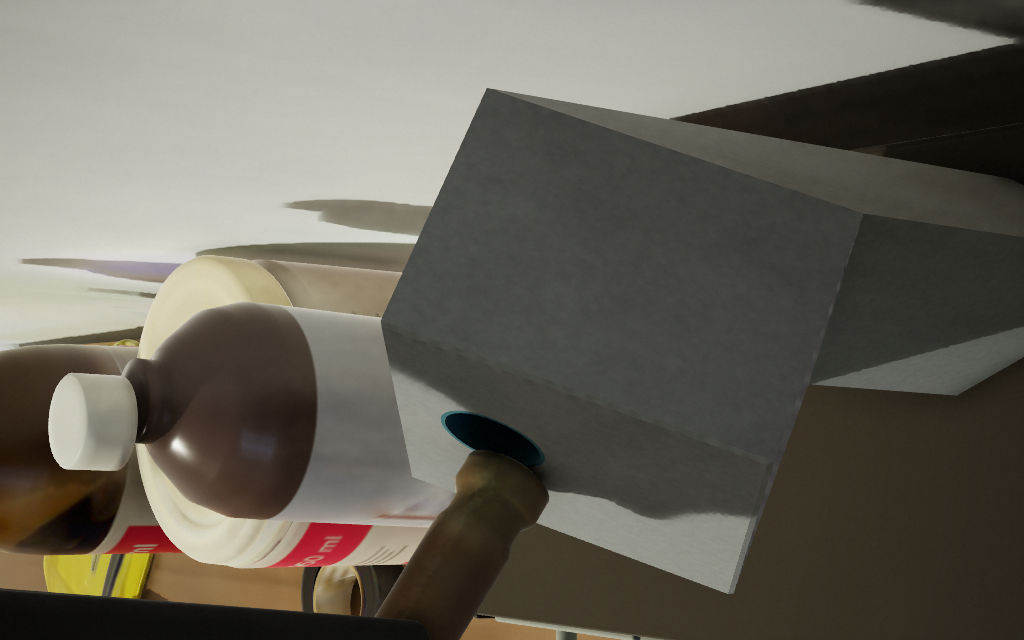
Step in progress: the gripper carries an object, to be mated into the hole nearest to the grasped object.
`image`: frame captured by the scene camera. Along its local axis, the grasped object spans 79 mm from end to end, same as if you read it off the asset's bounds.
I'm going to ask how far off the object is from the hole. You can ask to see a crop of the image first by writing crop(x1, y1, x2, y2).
crop(360, 310, 690, 640)
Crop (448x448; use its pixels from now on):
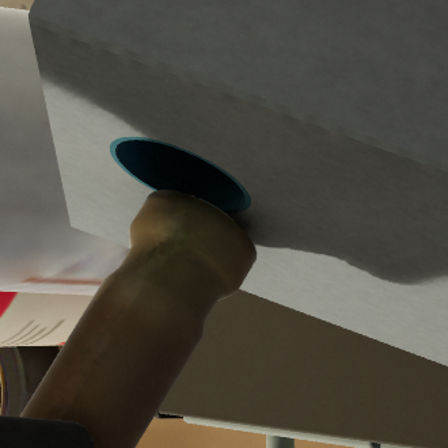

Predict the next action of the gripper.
Swing the object's back end 6 degrees right and 6 degrees farther from the camera, pivoting on its leading end. Move the object 0.45 cm left and 0.76 cm closer to the camera. Then guide it straight in.

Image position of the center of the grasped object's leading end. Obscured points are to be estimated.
(205, 220)

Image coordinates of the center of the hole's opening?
(179, 175)

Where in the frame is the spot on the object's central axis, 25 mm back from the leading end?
(99, 409)

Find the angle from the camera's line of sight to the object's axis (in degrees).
67 degrees

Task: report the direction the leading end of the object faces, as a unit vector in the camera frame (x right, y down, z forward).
[0.45, -0.77, 0.45]

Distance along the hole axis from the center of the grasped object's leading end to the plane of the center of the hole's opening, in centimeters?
0.12 cm

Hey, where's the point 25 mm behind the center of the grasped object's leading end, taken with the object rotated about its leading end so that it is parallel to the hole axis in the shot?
(120, 427)

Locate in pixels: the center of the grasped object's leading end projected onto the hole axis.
(175, 185)

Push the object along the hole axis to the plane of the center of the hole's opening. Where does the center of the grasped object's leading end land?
(209, 211)

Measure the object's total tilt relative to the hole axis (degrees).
9 degrees
